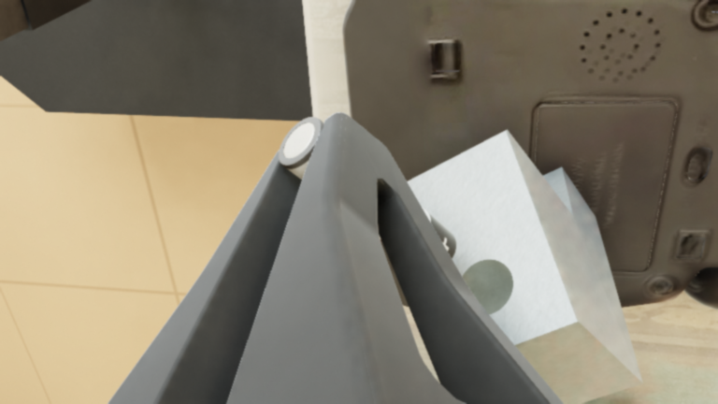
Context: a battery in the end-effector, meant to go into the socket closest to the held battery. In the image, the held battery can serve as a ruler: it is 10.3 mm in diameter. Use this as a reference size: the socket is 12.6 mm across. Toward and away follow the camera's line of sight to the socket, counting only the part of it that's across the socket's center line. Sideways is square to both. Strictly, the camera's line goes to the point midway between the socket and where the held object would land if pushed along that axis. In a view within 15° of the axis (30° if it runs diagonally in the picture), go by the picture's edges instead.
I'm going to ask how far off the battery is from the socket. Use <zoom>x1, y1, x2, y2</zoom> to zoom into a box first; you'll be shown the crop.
<zoom>360, 200, 520, 360</zoom>
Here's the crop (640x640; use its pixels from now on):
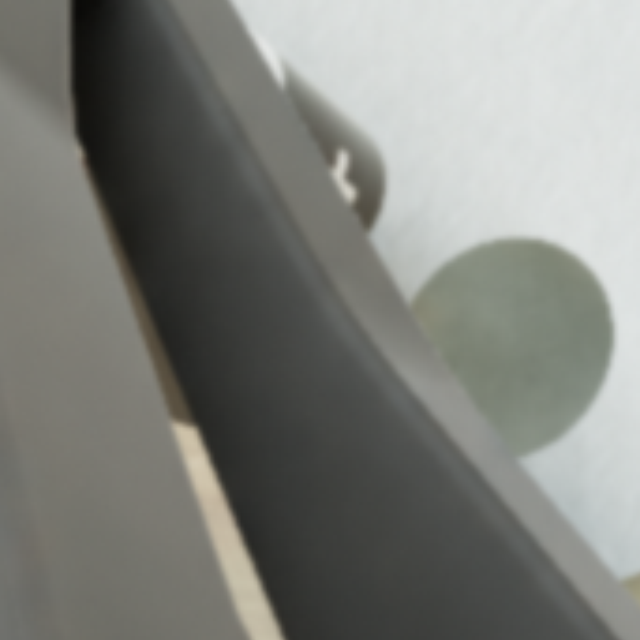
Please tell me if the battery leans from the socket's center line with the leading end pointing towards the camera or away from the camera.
Towards
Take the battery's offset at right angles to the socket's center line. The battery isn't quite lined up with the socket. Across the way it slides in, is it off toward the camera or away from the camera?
away
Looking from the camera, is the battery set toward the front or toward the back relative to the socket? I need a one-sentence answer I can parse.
It is set toward the back.
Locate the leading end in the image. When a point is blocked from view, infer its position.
[321, 217]
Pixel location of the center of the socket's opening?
[501, 347]
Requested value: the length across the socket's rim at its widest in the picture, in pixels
236
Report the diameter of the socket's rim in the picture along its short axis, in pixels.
206
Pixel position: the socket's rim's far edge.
[423, 284]
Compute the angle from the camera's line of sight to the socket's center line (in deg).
32
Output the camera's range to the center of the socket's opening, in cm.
13.9 cm
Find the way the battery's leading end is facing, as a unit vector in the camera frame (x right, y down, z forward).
[0.63, 0.50, 0.60]
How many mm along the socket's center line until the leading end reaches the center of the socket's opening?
7.6 mm
